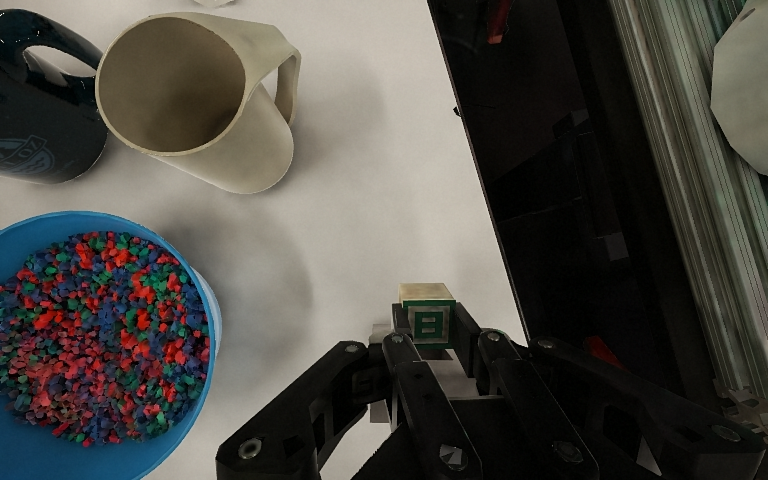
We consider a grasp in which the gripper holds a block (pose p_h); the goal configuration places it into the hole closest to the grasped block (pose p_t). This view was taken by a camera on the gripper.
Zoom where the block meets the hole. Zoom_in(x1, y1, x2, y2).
zoom_in(350, 260, 490, 400)
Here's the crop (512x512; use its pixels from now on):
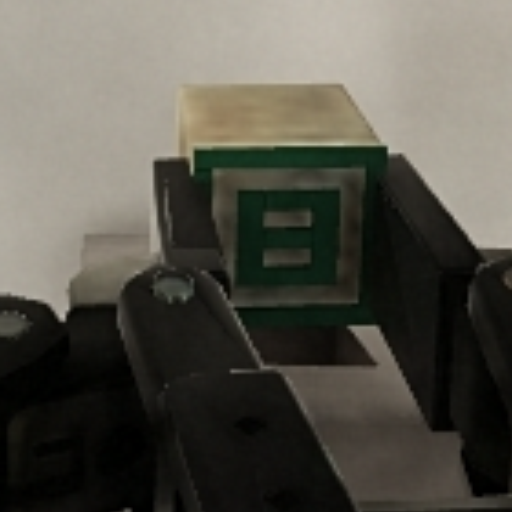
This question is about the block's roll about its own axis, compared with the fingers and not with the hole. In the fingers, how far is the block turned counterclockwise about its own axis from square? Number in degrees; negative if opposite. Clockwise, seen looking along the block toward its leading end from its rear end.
0
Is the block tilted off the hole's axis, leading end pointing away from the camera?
yes
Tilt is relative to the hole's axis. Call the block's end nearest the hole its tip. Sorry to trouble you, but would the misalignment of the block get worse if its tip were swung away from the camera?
Yes
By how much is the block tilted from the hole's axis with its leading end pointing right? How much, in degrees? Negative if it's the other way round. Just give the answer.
0
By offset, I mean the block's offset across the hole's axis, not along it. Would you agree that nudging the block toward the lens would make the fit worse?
Yes
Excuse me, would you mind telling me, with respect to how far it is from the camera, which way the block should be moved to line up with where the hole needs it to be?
Farther from the camera
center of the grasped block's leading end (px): [269, 278]
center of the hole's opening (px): [268, 335]
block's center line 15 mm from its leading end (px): [272, 191]
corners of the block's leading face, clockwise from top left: [175, 238], [336, 235], [379, 325], [190, 329]
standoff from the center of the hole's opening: 11.0 mm
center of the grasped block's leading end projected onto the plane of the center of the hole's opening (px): [267, 348]
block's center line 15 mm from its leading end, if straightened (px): [271, 183]
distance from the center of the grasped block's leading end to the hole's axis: 6.9 mm
